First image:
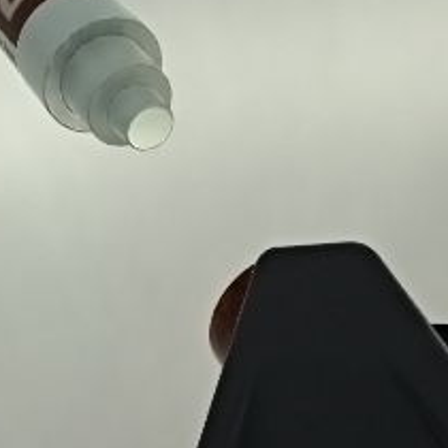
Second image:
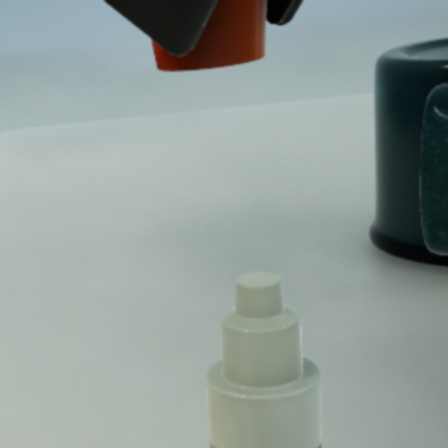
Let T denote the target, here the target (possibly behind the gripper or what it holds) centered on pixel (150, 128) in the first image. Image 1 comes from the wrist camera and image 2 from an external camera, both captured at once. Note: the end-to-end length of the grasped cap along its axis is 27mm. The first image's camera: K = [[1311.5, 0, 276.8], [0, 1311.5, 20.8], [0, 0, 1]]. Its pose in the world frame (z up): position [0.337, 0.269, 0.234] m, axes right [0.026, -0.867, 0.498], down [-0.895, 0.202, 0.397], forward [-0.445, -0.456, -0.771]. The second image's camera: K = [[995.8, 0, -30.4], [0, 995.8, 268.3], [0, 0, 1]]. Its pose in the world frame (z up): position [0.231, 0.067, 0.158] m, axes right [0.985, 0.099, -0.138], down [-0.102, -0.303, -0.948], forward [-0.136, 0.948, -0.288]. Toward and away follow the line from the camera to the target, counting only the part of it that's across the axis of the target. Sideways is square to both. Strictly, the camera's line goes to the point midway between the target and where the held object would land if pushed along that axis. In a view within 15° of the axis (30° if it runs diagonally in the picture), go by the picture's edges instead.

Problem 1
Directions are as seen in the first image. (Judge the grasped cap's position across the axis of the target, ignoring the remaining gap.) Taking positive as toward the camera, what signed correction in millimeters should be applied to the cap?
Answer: +3.1 mm

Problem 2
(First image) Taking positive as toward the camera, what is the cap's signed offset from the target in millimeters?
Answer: -3.1 mm

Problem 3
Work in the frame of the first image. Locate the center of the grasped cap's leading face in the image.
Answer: (270, 312)

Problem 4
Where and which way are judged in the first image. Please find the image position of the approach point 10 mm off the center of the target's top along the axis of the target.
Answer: (186, 167)

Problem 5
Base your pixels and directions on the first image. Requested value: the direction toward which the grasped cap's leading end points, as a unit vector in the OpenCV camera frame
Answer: [-0.49, -0.40, 0.77]

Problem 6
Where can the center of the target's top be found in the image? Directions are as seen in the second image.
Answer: (258, 278)

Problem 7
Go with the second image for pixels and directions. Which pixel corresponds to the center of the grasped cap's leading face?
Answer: (210, 63)

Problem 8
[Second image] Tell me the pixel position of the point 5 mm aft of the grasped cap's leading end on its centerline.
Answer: (207, 27)

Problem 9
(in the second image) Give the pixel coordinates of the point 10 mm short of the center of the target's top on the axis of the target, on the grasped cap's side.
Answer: (254, 213)

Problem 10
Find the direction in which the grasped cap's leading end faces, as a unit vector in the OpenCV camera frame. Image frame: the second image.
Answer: [0.14, 0.95, 0.27]

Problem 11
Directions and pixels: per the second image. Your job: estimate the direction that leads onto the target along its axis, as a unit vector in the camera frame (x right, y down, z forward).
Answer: [0.14, 0.95, 0.29]

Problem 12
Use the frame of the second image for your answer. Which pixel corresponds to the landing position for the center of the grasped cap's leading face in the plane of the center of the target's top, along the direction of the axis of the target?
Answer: (225, 278)

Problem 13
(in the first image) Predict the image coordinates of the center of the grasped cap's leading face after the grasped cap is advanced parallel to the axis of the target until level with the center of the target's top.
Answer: (140, 163)

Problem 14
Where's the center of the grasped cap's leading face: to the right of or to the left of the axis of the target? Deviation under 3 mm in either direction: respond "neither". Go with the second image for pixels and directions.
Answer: left

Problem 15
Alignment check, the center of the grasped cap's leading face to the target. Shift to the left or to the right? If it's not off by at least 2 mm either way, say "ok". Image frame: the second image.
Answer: right
